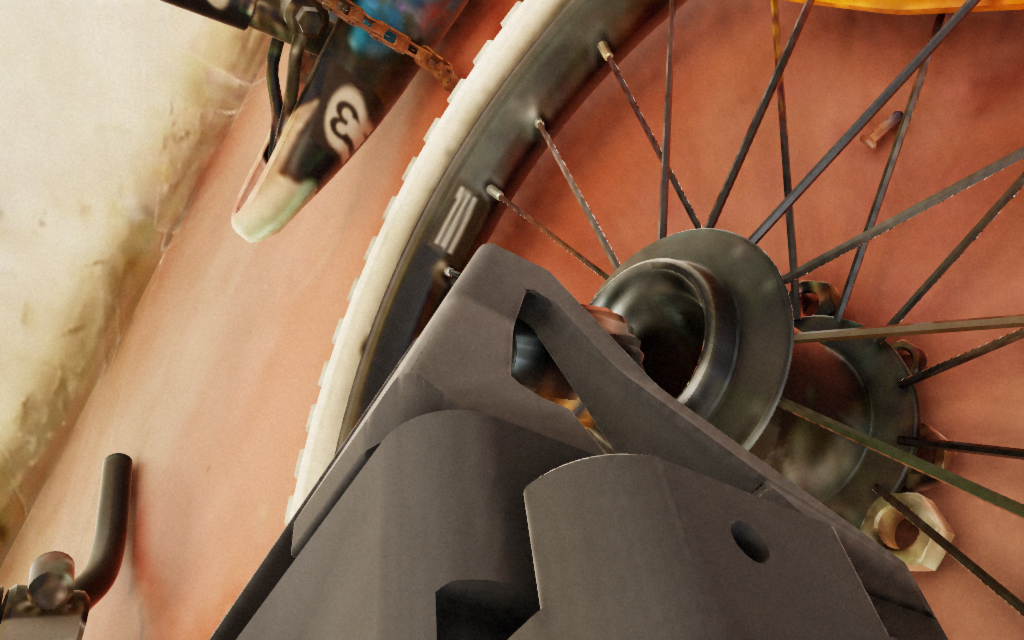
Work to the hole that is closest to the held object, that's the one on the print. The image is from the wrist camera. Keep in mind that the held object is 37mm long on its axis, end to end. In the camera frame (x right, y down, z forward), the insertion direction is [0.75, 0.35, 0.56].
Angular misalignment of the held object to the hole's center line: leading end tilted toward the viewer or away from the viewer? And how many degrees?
7 degrees away
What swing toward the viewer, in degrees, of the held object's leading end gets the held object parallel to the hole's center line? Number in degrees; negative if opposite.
7
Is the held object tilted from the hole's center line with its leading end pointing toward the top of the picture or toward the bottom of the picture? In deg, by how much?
12 degrees up
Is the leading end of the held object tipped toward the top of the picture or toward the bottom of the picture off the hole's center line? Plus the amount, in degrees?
12 degrees up
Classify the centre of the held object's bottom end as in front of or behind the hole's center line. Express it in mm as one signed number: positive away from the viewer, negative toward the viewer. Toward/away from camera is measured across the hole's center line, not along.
0.3
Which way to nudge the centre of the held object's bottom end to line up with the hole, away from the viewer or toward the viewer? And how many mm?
0.3 mm toward
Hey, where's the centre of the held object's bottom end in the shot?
(602, 368)
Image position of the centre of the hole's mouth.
(632, 345)
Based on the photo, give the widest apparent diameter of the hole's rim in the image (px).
171
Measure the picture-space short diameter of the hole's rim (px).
118
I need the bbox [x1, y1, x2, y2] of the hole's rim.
[571, 265, 703, 427]
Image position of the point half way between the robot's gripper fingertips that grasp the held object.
(478, 309)
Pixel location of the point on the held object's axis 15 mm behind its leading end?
(547, 362)
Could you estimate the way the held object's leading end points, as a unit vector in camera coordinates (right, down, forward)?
[0.75, 0.12, 0.65]
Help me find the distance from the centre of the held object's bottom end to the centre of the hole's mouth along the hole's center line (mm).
4.1
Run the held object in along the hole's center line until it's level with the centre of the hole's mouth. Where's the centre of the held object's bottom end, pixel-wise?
(616, 375)
